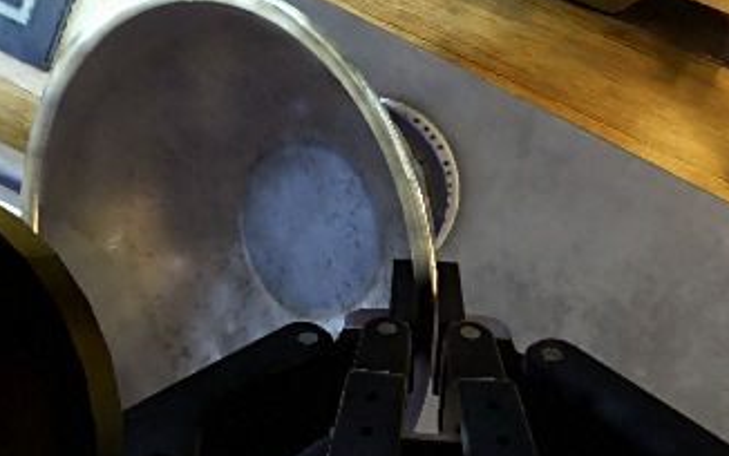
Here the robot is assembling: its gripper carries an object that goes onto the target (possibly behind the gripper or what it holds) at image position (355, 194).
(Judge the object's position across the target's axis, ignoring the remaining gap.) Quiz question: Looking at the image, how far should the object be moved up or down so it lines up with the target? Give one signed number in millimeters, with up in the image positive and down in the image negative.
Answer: +9 mm

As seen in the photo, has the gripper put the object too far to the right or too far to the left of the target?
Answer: It has put it too far to the left.

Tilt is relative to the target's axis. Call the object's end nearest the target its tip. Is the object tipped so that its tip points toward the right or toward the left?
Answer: Its tip points toward the right.

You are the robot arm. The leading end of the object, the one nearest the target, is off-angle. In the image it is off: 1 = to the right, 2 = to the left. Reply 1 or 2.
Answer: 1

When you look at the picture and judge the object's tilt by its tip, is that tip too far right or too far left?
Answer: The tip is too far right.
